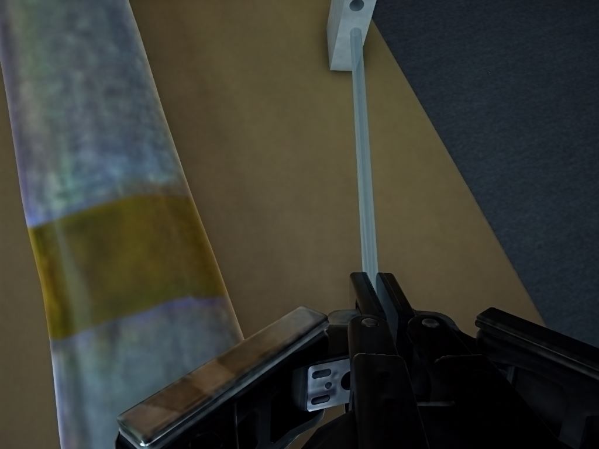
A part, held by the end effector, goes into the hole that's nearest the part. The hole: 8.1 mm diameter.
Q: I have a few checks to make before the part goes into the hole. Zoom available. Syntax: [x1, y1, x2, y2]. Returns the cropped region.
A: [300, 0, 400, 100]
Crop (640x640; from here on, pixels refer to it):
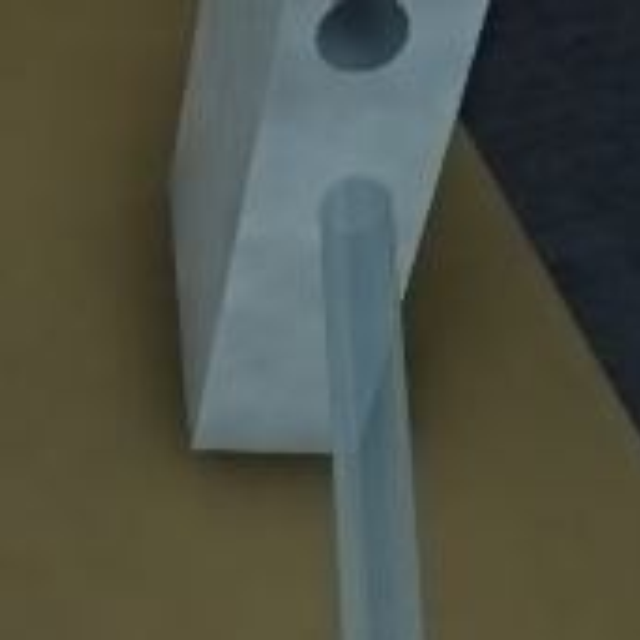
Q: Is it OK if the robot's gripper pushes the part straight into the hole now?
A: No. Tilt the part's back end 5.2 degrees farther from the camera, pivoting on its leading end. Move the part 2.1 mm right. Then push it straight in.
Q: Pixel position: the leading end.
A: (356, 204)
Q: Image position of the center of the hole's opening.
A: (362, 33)
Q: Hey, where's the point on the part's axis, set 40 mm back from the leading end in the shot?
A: (378, 565)
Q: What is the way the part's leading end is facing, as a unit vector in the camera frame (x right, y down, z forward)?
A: [0.01, -0.90, 0.43]
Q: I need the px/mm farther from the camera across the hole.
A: 9.4
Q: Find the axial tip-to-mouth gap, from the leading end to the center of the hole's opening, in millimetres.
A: 18.8 mm
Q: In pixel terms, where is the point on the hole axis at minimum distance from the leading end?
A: (380, 200)
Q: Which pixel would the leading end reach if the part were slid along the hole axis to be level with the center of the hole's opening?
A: (338, 38)
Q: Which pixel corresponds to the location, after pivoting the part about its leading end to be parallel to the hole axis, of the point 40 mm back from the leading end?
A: (397, 594)
